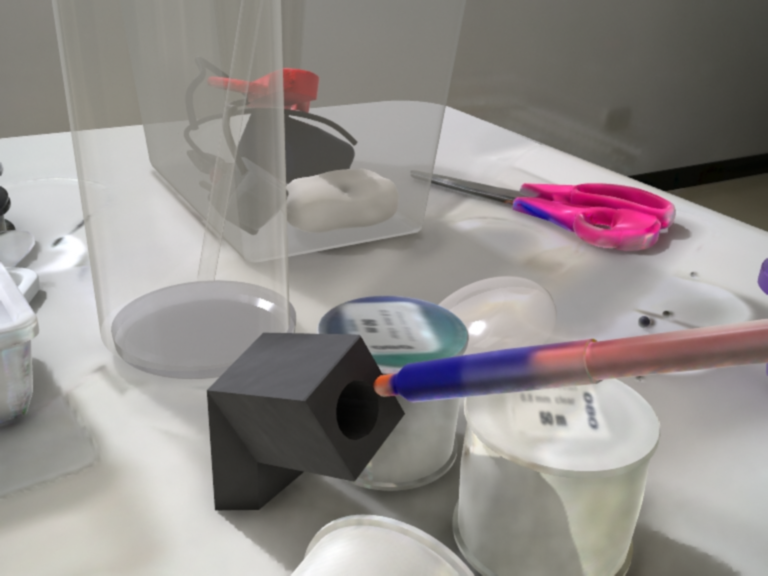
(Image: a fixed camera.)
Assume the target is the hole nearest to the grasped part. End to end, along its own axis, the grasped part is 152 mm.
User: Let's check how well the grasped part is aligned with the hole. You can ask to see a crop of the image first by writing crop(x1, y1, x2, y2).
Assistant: crop(300, 250, 520, 470)
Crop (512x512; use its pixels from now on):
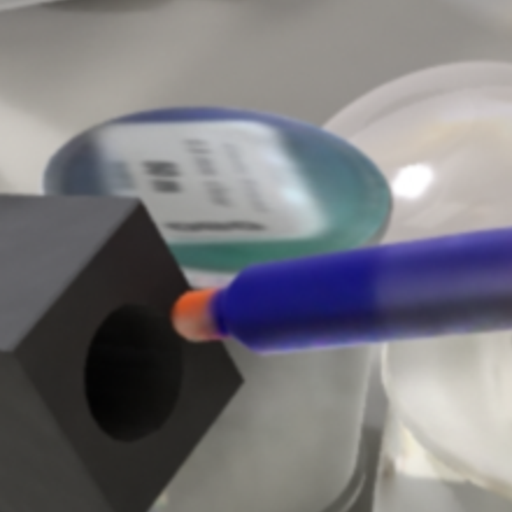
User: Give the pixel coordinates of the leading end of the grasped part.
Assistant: [183, 317]
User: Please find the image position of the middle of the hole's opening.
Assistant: [135, 372]
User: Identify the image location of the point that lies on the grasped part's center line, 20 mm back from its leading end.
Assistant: [318, 302]
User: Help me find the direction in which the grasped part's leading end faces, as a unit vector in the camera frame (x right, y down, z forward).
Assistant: [-0.73, 0.16, 0.67]
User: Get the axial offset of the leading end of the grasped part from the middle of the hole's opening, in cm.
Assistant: 0.30
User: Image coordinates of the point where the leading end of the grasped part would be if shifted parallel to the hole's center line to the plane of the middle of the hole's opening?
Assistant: [164, 315]
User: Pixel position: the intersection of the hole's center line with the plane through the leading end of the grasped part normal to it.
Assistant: [154, 374]
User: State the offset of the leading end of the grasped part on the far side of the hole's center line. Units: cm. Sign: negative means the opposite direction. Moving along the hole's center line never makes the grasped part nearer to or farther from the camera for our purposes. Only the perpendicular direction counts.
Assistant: 0.38
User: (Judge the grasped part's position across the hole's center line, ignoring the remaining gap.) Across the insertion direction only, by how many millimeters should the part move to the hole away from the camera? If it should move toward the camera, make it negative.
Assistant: -3.8 mm
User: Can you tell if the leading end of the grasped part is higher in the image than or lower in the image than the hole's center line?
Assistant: Higher
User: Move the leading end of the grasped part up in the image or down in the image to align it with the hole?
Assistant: Down
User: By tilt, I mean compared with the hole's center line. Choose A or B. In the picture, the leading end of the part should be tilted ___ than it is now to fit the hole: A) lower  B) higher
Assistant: B
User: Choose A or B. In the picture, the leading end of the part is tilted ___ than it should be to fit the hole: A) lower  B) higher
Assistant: A
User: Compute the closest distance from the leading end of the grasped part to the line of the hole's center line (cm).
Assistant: 0.77
